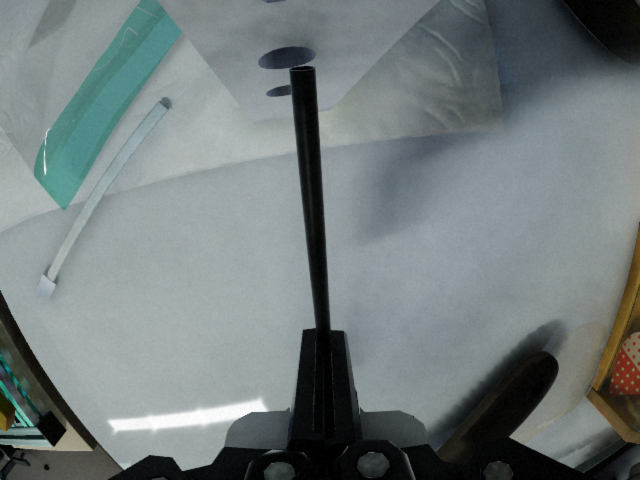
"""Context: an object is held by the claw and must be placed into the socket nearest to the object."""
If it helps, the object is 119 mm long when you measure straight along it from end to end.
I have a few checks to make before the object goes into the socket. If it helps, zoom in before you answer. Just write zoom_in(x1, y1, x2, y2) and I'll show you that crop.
zoom_in(150, 30, 440, 320)
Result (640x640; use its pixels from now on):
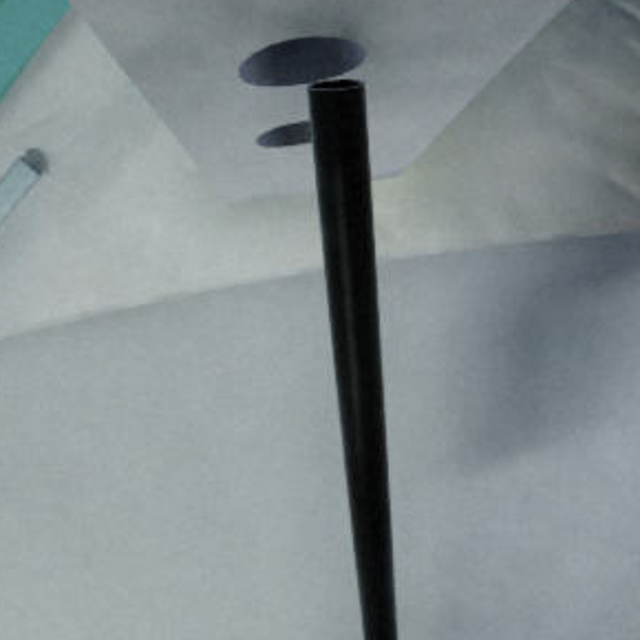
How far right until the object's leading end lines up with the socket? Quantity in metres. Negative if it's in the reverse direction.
-0.0018
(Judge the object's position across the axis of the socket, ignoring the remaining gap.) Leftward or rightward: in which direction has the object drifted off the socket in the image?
Rightward
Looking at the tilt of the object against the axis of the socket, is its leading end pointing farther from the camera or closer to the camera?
closer
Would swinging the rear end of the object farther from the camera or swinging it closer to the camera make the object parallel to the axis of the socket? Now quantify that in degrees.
closer, 24°
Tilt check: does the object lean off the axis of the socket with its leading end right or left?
right
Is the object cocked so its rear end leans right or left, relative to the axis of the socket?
left
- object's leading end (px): (336, 84)
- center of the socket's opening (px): (303, 62)
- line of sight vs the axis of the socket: 72°
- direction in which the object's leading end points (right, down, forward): [-0.06, -0.78, -0.63]
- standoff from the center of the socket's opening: 0.0017 m
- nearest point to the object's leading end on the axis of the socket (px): (307, 87)
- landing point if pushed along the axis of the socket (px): (331, 59)
